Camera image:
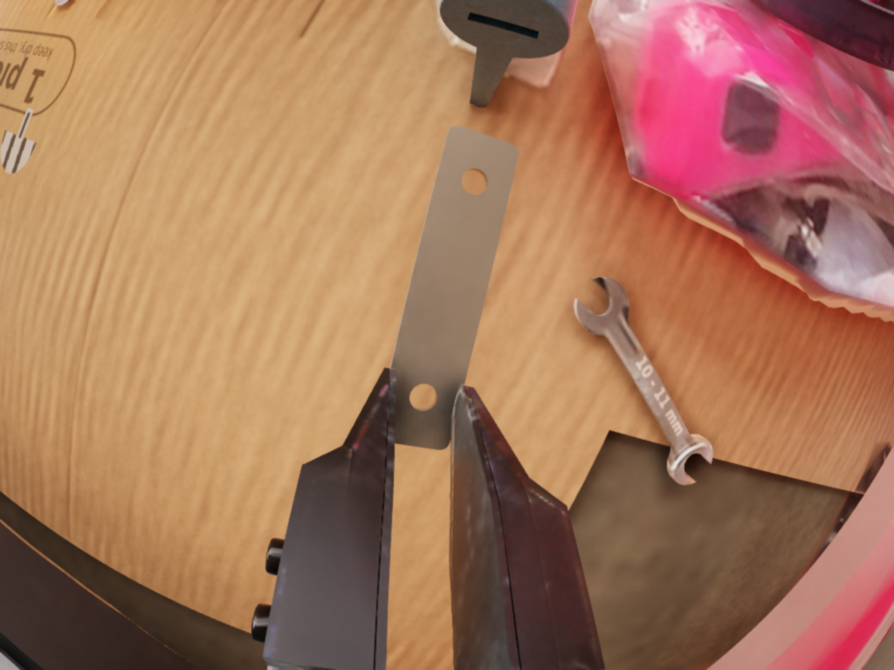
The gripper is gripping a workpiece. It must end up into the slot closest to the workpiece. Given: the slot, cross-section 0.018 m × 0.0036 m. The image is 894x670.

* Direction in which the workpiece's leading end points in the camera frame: [0.23, -0.97, -0.07]
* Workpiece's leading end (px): [485, 135]
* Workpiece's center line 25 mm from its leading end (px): [458, 246]
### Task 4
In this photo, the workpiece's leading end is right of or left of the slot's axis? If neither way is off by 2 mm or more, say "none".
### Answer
Right
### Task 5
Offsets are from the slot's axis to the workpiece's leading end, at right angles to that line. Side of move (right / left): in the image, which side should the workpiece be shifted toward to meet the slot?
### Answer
Left
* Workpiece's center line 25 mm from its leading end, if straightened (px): [456, 246]
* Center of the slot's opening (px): [503, 25]
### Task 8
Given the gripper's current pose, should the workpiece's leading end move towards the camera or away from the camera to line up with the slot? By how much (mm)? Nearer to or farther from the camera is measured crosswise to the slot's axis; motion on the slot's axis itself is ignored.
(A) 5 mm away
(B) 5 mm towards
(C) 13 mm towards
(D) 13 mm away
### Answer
A
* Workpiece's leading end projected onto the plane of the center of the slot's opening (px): [517, 17]
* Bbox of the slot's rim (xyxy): [467, 12, 540, 39]
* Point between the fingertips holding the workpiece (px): [425, 381]
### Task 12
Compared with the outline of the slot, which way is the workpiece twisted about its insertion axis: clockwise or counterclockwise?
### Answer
It's twisted clockwise.
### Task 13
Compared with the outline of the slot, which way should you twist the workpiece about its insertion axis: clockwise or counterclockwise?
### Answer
Twist it counterclockwise.
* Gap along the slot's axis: 33 mm
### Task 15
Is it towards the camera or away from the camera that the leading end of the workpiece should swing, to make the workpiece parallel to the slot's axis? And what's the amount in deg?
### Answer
Towards, 4 deg
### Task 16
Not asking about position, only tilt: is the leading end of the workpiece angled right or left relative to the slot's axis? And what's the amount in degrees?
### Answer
Left, 1 deg
